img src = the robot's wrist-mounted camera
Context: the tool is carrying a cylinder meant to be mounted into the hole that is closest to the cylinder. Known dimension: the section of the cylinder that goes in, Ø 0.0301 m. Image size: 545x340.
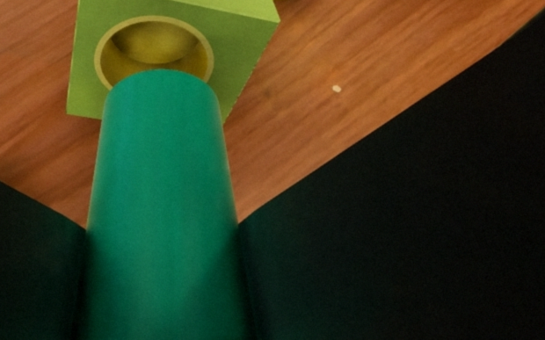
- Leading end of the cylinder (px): (161, 108)
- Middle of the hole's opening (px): (154, 65)
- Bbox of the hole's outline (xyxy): [100, 20, 207, 101]
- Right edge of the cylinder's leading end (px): (218, 109)
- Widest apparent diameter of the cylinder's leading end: 115 px
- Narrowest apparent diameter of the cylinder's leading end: 75 px
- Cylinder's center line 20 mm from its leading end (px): (161, 178)
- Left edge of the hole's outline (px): (99, 64)
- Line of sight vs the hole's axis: 42°
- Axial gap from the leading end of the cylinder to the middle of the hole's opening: 14.6 mm
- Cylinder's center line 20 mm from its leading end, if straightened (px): (160, 177)
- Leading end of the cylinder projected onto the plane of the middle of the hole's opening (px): (162, 70)
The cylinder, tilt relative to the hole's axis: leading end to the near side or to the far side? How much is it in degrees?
Near side, 1°
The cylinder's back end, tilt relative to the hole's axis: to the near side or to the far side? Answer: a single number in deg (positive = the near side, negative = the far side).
-1
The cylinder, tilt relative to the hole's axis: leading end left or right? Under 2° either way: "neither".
neither
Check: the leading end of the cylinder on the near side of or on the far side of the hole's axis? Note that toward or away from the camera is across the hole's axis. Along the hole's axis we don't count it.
Far side
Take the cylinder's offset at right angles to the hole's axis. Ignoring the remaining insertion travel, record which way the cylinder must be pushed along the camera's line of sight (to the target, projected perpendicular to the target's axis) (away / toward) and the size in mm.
Toward, 2.1 mm
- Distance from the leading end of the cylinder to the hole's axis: 3.1 mm
